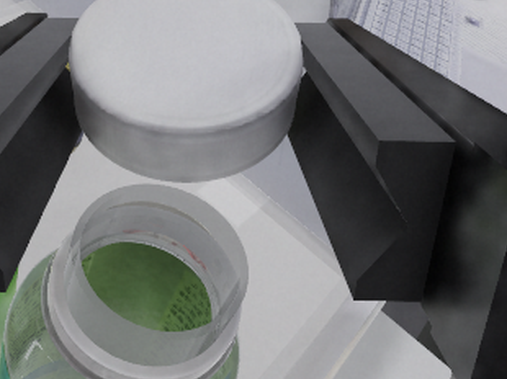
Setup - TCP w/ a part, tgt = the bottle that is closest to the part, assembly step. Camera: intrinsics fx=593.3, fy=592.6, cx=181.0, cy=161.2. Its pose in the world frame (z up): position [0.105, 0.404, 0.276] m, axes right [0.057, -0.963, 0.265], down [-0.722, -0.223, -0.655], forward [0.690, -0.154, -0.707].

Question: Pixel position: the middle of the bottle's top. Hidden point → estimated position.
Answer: [162, 254]
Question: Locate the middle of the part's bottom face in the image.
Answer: [185, 93]
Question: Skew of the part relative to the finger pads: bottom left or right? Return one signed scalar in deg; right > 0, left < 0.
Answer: -0.6
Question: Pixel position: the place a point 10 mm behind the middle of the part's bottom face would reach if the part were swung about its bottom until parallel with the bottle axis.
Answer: [200, 50]
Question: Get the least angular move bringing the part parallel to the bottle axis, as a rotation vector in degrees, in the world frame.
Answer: [14, 7, 0]
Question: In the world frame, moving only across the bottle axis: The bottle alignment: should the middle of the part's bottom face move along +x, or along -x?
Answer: -x
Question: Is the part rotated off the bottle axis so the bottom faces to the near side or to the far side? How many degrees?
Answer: 10.0 degrees to the far side
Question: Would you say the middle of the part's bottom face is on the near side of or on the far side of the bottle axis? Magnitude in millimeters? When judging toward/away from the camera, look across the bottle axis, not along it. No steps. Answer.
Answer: 18.8 mm to the far side
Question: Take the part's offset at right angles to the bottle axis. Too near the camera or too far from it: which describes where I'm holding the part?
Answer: Too far from it.
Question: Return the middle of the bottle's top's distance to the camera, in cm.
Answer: 11.4 cm
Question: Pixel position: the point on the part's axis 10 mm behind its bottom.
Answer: [186, 53]
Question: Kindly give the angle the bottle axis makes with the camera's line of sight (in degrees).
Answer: 36.1
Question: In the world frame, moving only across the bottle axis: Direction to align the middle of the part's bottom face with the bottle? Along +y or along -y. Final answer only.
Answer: -y
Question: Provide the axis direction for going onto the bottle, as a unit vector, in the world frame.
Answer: [0.00, 0.00, -1.00]
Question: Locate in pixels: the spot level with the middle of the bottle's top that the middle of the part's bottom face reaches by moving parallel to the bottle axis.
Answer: [155, 173]
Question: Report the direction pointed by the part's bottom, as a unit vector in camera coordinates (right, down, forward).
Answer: [-0.01, 0.60, 0.80]
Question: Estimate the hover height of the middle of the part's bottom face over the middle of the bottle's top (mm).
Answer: 23.2
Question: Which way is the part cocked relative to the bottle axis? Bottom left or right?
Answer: right
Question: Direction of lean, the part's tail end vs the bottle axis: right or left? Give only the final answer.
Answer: left
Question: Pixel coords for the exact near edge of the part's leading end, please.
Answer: [152, 179]
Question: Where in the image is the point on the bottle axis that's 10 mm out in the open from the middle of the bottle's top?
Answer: [176, 223]
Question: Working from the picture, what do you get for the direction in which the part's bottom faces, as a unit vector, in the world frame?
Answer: [0.12, -0.24, -0.96]
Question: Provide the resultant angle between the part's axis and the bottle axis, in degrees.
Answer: 15.8
